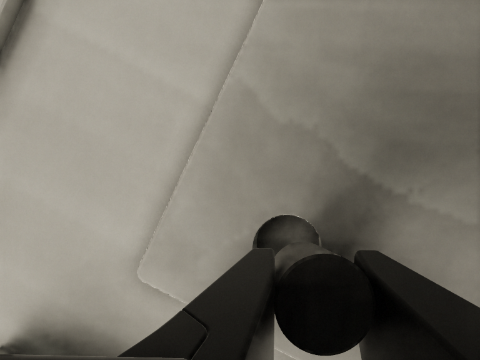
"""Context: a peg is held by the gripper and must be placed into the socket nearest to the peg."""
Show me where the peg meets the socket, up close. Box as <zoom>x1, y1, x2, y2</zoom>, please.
<zoom>180, 180, 360, 360</zoom>
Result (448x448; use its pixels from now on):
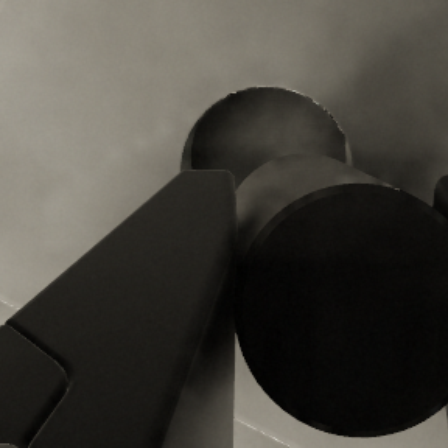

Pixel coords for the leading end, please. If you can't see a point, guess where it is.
(304, 235)

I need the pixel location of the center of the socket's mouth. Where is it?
(266, 171)

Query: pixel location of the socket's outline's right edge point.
(352, 172)

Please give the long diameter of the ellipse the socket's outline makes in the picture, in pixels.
171

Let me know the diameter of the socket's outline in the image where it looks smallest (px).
168

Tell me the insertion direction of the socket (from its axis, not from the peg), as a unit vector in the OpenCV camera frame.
[0.10, 0.00, 1.00]

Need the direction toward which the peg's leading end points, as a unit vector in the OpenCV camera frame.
[0.04, 0.07, 1.00]

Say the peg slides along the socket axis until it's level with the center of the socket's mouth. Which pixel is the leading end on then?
(304, 233)

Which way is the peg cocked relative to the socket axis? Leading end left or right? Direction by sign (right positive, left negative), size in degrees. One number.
-3

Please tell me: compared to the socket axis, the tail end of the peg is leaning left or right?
Right

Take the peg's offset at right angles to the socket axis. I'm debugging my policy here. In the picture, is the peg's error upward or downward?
Downward

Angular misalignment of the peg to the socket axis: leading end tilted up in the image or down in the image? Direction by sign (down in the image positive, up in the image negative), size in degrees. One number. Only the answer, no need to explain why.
4

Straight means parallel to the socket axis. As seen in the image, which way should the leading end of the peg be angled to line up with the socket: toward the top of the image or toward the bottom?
top
